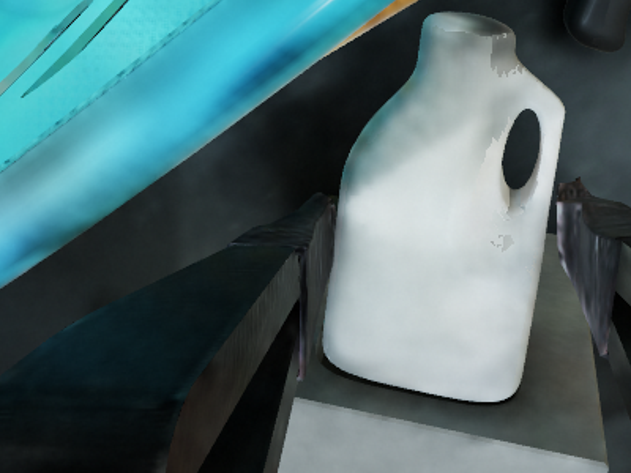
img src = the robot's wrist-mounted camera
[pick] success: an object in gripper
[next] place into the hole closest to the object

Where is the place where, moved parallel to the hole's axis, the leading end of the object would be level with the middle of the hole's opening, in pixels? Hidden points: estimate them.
(422, 351)

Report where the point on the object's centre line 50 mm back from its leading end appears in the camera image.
(455, 124)

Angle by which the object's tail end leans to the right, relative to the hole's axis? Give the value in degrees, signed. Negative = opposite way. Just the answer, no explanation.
1

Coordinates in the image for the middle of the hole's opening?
(421, 339)

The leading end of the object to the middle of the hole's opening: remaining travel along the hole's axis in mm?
1 mm

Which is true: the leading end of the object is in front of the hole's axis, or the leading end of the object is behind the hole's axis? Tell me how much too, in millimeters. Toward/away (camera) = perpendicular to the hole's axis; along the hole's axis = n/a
in front, 4 mm

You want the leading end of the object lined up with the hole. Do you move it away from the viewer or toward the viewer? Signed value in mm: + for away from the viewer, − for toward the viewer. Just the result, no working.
4

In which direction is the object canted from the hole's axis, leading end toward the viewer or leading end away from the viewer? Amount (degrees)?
toward, 3°

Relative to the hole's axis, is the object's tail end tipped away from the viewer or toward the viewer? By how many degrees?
away, 3°

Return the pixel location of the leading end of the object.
(423, 346)

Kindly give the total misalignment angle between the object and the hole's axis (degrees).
3°
